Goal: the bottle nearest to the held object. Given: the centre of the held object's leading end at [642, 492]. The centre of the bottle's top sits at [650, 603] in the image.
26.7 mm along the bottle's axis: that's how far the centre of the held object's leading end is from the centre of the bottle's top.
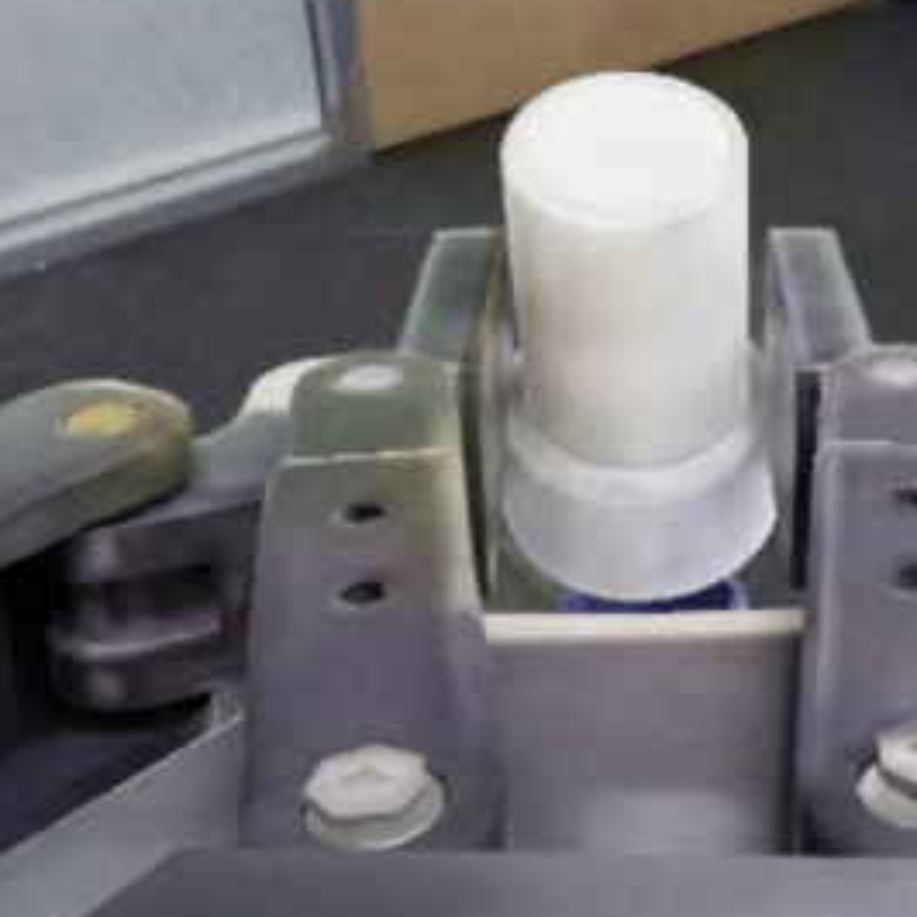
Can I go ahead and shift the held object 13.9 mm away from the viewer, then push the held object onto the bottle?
No. Swing the held object's tail end 14 degrees away from the viewer, pivoting on its bottom. Then make that move, and guide it straight on.

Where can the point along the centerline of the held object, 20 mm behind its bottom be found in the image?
[636, 359]

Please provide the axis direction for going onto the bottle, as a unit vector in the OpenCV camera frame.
[-0.01, 0.86, 0.51]

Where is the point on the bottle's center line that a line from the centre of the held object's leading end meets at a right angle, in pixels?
[641, 418]

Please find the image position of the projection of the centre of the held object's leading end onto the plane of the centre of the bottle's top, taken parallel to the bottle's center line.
[652, 683]

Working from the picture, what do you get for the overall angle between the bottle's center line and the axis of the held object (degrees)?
14
